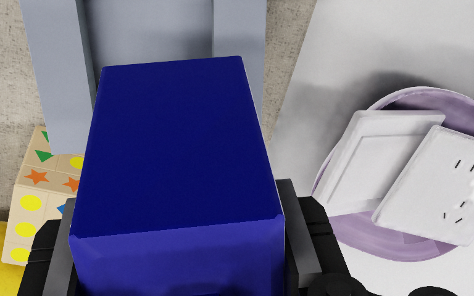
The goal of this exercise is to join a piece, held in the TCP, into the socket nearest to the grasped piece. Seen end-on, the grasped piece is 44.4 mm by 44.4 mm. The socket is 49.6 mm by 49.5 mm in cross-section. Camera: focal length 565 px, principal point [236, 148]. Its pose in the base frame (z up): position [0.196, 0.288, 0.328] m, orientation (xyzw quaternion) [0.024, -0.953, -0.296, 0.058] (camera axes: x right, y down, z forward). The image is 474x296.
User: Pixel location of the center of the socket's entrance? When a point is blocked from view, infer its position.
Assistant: [149, 55]

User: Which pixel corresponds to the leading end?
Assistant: [178, 119]

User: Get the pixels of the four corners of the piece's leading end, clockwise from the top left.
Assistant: [100, 65], [242, 53], [246, 166], [122, 178]

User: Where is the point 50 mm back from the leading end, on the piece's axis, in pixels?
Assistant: [183, 218]

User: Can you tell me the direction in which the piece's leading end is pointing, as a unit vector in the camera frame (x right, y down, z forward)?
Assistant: [-0.11, -0.56, 0.82]

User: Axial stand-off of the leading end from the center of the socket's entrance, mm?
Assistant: 36.5 mm

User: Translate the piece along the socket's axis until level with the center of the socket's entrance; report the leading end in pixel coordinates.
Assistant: [177, 70]

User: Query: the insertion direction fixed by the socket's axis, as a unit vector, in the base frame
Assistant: [0.00, 0.00, -1.00]

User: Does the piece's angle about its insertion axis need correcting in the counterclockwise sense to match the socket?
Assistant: No.

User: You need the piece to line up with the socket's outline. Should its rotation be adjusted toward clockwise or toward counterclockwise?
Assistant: It should be adjusted toward clockwise.

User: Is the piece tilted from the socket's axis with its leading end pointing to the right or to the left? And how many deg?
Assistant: left, 1°

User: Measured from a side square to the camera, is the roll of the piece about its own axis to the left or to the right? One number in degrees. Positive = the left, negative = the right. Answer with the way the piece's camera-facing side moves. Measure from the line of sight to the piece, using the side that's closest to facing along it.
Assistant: +3

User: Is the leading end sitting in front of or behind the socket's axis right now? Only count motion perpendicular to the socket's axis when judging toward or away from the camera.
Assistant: behind

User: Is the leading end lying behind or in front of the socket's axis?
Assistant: behind

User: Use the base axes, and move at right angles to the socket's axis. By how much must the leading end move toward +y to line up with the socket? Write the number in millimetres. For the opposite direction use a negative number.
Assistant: -6.0

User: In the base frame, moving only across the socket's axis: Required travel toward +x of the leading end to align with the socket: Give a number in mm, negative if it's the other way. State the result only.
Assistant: +10.7

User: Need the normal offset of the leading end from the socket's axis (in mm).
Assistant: 12.2 mm
